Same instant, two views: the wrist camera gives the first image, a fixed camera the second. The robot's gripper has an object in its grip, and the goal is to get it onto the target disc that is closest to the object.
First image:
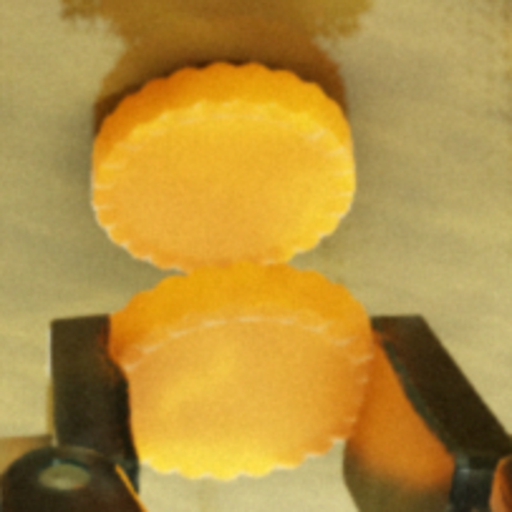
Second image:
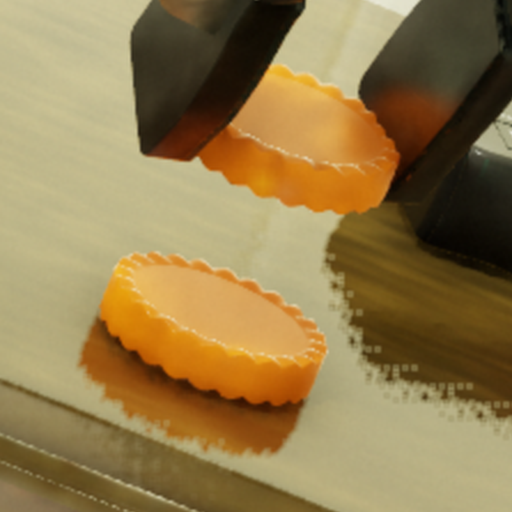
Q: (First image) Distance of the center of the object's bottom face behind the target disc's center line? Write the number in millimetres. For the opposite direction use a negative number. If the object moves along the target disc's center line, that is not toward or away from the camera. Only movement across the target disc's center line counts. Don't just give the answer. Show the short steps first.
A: The first image: leading end at (230, 353), target disc at (222, 196)
The second image: leading end at (276, 155), target disc at (222, 305)
Let g be the gap along the axis, d the offset away from the first image's camera, and s the offset to the right in the first image
s ≈ 0.1 mm
In the first image it looks 18.1 mm out along the axis: 0.75 g + 0.66 d = 18.1
In the second image it looks -1.2 mm across the axis (right is positive): -0.59 d - 0.8 s = -1.2
Solving: g = 22.5 mm, d = 1.9 mm
Answer: 1.9

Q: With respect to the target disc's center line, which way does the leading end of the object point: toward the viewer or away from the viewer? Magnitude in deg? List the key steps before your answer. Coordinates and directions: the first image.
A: Leading end at (230, 353)
10 mm back along its center line: (240, 422)
If it were straight, that would be at (233, 426)
The difference has a component of 3.4 px toward the viewer
At about 4.84 px/mm, that's 3.4 / 4.84 = 0.7 mm
Its rear end leans asin(0.7 / 10) = 4° that way, so its leading end points away from the viewer
Answer: 4 degrees away

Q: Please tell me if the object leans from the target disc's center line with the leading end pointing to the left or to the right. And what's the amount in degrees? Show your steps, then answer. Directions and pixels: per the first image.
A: Leading end at (230, 353)
10 mm back along its center line: (240, 422)
If it were straight, that would be at (233, 426)
The difference has a component of 6.9 px to the right
At about 9.14 px/mm, that's 6.9 / 9.14 = 0.8 mm
Its rear end leans asin(0.8 / 10) = 5° that way, so its leading end points to the left
Answer: 5 degrees left
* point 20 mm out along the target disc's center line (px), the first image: (227, 326)
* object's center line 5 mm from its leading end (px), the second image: (288, 124)
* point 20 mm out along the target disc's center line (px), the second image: (276, 178)
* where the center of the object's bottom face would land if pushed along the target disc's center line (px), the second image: (216, 299)
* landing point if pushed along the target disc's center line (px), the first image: (223, 205)

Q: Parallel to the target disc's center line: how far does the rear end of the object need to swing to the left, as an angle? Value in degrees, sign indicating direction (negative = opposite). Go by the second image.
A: -1

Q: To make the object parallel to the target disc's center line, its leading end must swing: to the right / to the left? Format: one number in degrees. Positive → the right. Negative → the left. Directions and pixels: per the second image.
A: -1
